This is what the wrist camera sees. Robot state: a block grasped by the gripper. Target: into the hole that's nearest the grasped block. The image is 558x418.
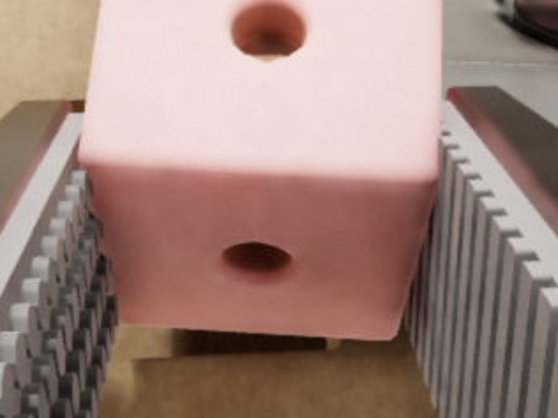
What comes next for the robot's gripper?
Swing the block's rear end 16° to the near side, pivoting on its leading end. Turn it 7° counterclockwise, as seen from its rear end. Move the block 7.0 mm left. Then push it straight in.

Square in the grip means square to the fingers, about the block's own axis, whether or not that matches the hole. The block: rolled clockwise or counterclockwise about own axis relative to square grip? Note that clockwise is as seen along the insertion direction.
Clockwise

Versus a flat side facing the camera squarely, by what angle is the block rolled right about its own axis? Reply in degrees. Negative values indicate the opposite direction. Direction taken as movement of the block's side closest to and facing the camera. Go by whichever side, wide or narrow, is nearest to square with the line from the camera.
-2
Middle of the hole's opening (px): (201, 223)
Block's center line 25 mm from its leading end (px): (268, 60)
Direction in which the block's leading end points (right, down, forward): [0.01, 0.36, 0.93]
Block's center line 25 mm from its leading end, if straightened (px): (272, 131)
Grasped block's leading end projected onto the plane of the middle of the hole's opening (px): (263, 227)
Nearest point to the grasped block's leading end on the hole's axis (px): (200, 212)
